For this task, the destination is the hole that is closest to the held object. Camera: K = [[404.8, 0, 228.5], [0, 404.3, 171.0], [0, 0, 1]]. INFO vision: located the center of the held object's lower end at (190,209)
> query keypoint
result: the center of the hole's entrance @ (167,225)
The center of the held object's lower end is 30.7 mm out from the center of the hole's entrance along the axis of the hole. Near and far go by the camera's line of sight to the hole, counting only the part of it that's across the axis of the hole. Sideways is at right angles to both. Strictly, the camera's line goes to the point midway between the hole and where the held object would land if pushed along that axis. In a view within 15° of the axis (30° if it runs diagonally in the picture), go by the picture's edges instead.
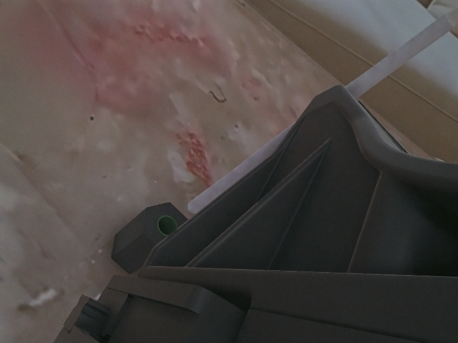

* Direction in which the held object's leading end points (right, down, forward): [-0.59, 0.44, 0.68]
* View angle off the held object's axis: 40°
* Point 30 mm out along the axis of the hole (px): (196,204)
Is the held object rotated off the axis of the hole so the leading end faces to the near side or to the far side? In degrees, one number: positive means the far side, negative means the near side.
-1
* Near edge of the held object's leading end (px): (187,212)
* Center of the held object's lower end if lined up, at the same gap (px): (197,203)
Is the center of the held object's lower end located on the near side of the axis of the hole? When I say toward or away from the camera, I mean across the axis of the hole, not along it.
Yes
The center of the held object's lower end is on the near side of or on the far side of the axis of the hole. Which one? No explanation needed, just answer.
Near side
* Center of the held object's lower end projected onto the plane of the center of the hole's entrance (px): (160,231)
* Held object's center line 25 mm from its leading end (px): (221,187)
